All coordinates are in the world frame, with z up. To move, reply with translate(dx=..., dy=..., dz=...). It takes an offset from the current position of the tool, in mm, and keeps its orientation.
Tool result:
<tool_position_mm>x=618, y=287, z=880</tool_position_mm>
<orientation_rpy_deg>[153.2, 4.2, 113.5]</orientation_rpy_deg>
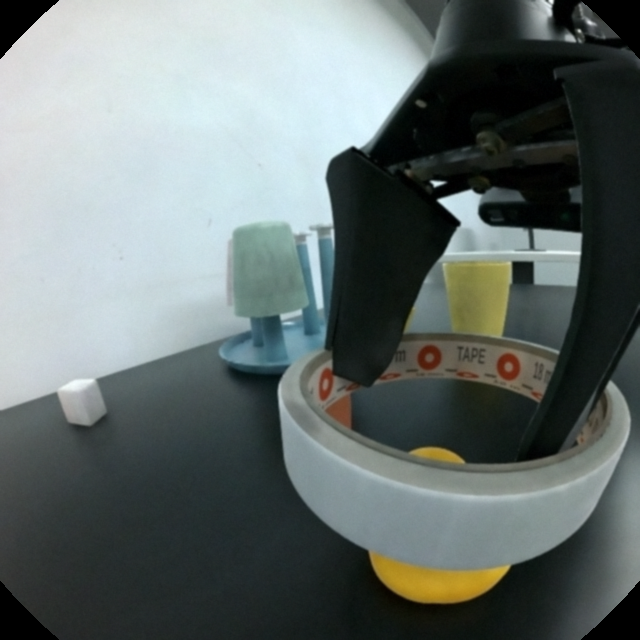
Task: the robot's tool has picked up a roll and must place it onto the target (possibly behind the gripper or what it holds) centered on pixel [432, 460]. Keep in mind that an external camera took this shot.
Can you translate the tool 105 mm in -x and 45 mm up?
translate(dx=-105, dy=0, dz=45)
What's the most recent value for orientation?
[153.2, 4.2, 113.5]
